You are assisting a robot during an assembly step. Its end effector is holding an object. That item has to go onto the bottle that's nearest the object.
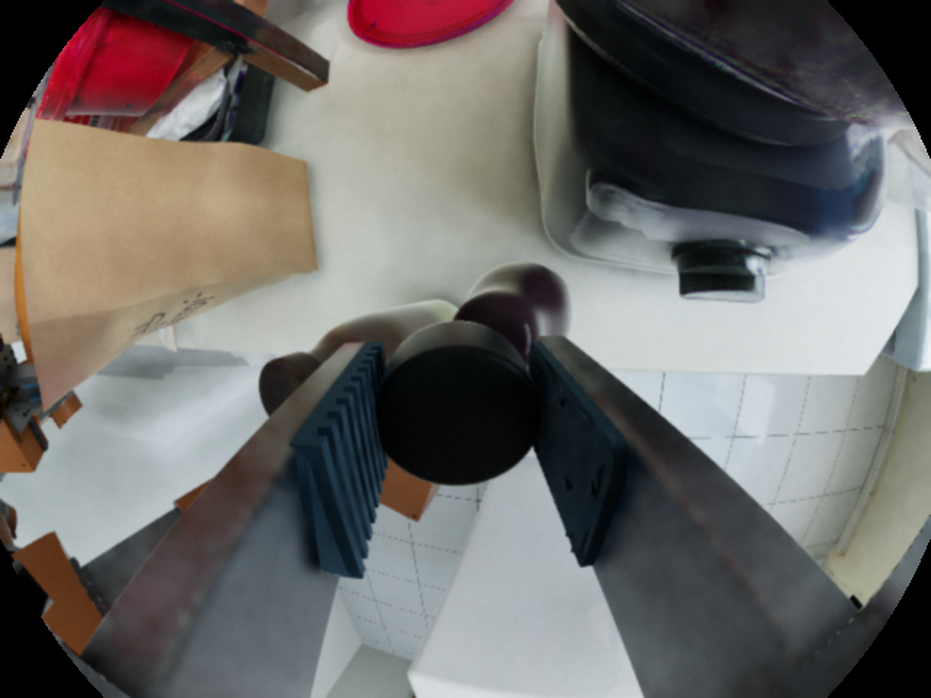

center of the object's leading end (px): (456, 388)
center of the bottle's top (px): (489, 341)
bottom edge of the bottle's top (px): (488, 378)
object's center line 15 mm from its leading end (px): (458, 428)
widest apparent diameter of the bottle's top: 76 px
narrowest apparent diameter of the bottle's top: 73 px
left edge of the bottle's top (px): (452, 339)
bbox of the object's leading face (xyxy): [384, 319, 526, 444]
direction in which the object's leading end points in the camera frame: [-0.05, -0.38, 0.92]
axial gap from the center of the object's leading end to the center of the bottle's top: 23.1 mm
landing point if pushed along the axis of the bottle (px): (481, 363)

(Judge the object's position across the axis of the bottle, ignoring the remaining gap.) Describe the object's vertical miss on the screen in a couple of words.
Too far down

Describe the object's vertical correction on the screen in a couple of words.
Move it up

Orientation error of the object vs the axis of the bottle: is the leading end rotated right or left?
left

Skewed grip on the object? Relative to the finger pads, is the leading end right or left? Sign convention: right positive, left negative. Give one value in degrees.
0

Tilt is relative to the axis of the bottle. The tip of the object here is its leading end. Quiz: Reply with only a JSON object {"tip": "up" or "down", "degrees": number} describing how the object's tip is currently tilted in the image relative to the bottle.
{"tip": "up", "degrees": 10}

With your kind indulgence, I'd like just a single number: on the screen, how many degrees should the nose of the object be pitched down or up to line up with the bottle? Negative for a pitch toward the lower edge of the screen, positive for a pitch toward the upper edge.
-10°
